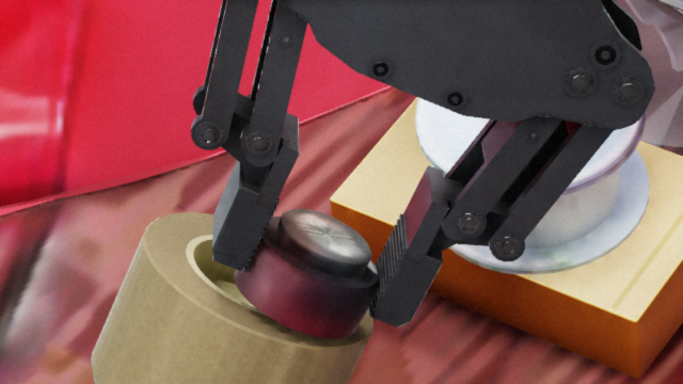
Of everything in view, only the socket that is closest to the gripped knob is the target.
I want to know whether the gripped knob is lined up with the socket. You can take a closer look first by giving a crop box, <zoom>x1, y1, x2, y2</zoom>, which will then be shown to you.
<zoom>160, 54, 490, 384</zoom>
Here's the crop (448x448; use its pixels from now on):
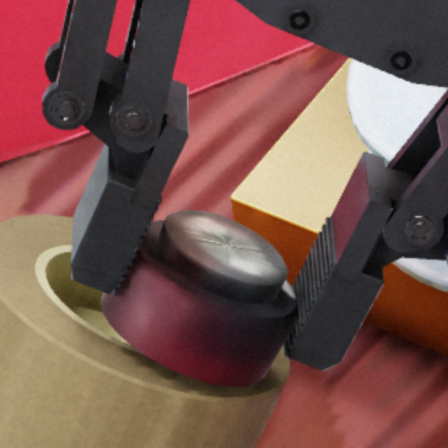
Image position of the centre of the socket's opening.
(136, 303)
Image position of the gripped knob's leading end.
(184, 335)
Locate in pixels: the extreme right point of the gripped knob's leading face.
(266, 374)
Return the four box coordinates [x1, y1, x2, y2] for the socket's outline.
[45, 251, 225, 358]
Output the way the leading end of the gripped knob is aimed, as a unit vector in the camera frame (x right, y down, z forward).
[-0.41, 0.84, 0.36]
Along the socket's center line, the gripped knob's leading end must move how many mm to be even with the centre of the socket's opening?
1.9 mm
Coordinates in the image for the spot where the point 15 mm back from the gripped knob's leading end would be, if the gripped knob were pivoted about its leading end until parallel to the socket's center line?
(220, 254)
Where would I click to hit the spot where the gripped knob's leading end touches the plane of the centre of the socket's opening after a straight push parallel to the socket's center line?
(179, 345)
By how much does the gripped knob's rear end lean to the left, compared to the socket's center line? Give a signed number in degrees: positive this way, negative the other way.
-1
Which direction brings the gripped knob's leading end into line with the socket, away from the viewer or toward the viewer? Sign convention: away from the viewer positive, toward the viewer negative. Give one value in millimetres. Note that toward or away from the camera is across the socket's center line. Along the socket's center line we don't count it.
7.8
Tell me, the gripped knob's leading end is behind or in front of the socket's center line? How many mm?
in front, 7.8 mm
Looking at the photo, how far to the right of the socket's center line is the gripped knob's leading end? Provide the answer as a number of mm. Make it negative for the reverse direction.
9.0
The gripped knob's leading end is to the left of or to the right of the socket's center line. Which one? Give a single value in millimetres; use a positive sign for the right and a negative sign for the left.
9.0
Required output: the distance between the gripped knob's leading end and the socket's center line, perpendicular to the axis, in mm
11.9 mm
